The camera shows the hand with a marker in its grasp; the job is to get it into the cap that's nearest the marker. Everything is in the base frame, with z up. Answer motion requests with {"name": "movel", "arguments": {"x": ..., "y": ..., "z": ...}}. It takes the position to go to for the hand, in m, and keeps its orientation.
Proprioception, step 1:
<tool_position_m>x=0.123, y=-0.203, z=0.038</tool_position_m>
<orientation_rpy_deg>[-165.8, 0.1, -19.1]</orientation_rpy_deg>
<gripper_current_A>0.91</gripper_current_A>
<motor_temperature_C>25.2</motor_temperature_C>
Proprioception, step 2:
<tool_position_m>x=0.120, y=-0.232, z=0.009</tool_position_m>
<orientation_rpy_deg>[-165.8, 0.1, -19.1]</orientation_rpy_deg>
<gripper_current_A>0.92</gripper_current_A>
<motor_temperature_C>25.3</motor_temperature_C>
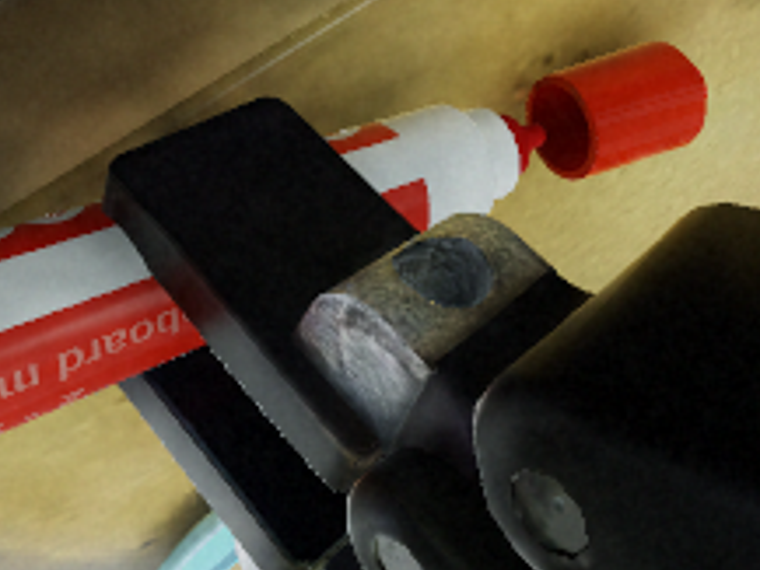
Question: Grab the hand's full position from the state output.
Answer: x=0.120, y=-0.232, z=0.009
